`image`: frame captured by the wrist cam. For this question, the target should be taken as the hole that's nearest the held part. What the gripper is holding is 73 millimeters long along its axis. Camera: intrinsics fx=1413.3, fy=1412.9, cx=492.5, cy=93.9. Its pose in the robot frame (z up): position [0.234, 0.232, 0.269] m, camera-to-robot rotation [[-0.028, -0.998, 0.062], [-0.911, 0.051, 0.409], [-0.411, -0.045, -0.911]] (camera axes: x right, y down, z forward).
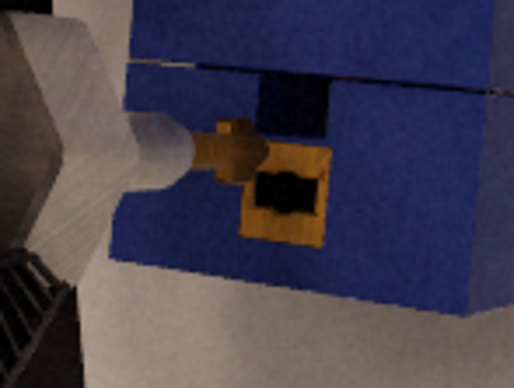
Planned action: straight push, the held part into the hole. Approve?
No. Shift the held part 7 mm toward the bottom of the picture and 2 mm further from the camera. Then slide it straight in.
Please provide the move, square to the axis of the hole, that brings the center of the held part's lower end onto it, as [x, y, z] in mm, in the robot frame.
[-7.4, 1.8, 0.0]
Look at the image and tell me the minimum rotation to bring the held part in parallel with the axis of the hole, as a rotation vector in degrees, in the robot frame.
[1, 1, 0]
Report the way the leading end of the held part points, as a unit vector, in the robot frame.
[0.01, -0.01, -1.00]
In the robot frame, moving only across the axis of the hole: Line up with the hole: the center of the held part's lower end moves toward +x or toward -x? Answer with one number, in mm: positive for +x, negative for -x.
-7
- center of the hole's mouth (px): (284, 192)
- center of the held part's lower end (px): (262, 150)
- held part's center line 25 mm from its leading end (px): (172, 150)
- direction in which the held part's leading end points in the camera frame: [0.42, 0.03, 0.91]
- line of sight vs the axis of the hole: 33 degrees
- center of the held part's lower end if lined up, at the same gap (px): (255, 193)
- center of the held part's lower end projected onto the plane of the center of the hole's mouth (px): (291, 151)
